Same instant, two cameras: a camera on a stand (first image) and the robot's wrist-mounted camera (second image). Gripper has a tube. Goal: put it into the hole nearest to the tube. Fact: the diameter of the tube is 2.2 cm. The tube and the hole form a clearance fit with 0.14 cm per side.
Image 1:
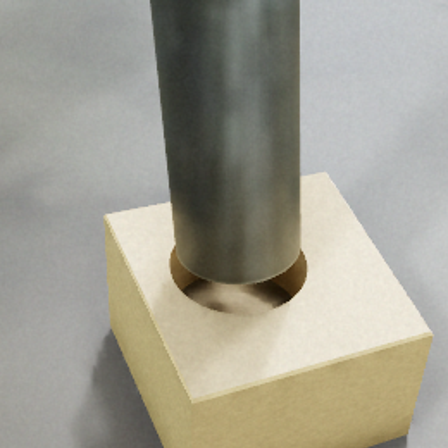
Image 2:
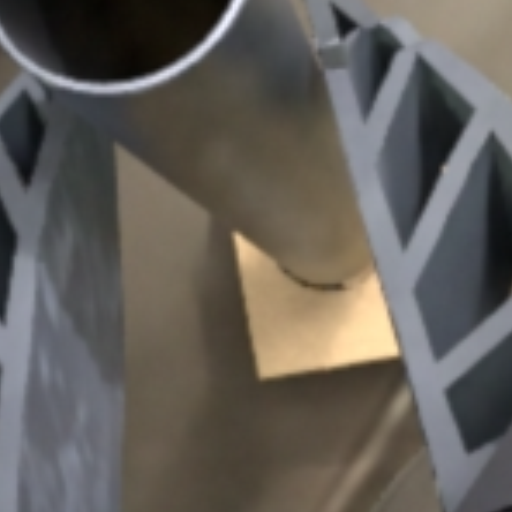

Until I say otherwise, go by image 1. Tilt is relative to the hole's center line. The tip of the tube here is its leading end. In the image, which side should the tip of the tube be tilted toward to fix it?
Left
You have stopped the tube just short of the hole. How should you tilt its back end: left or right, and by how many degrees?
Right, 5°
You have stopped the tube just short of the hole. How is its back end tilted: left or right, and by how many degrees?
Left, 5°
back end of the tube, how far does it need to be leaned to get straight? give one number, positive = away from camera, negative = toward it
-5°
